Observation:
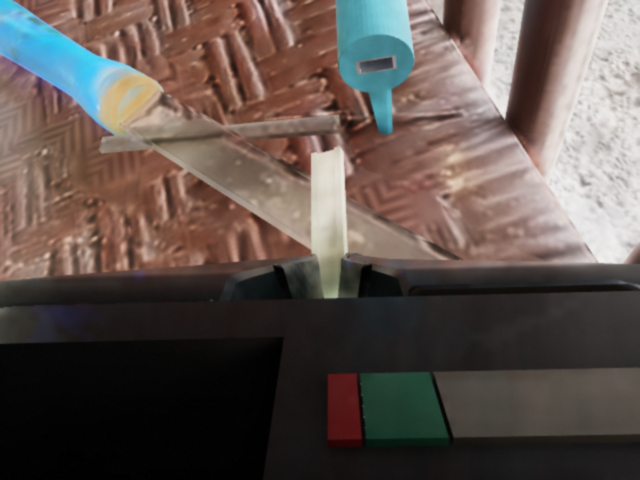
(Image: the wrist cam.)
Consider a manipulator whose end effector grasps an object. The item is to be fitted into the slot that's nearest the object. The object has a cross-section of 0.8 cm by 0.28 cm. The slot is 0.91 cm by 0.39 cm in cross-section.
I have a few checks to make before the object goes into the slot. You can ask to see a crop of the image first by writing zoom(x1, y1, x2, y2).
zoom(190, 0, 460, 270)
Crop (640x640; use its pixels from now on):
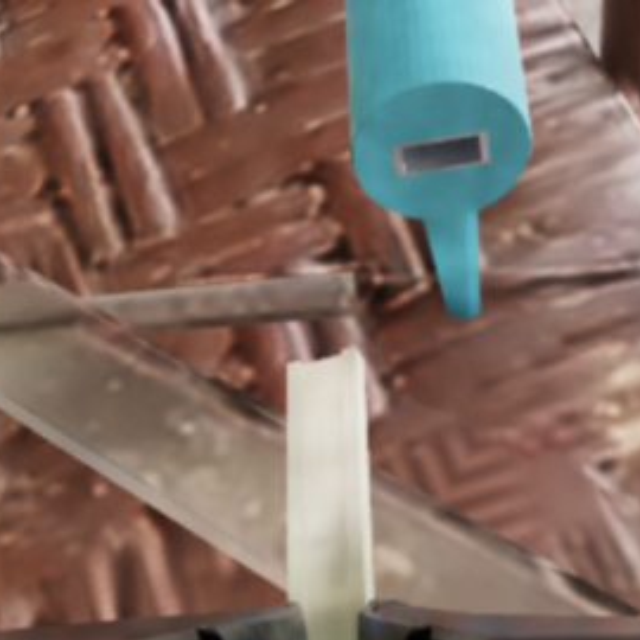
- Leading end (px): [325, 362]
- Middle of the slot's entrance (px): [441, 154]
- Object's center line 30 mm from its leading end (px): [331, 609]
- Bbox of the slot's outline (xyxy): [400, 135, 482, 173]
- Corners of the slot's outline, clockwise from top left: [400, 148], [479, 135], [482, 161], [404, 173]
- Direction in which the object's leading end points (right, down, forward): [-0.01, -0.89, 0.46]
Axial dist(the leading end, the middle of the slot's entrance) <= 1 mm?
No
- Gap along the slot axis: 26.7 mm
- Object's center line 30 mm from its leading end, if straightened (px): [330, 603]
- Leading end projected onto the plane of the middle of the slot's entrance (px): [321, 186]
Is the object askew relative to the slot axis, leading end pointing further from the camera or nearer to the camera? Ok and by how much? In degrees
Nearer, 2°
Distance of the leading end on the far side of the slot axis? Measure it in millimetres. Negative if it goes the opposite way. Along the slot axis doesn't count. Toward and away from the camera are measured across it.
3.5
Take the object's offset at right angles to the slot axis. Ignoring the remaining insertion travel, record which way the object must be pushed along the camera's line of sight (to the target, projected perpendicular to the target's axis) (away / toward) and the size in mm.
Toward, 3.5 mm
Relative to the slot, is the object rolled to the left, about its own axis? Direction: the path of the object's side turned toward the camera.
Yes
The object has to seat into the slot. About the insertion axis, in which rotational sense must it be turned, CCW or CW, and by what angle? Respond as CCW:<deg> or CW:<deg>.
CW:10
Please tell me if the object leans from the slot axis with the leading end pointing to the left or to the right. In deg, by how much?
0°
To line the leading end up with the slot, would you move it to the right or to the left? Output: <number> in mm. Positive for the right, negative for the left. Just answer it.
14.3
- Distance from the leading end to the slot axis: 14.8 mm
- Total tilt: 2°
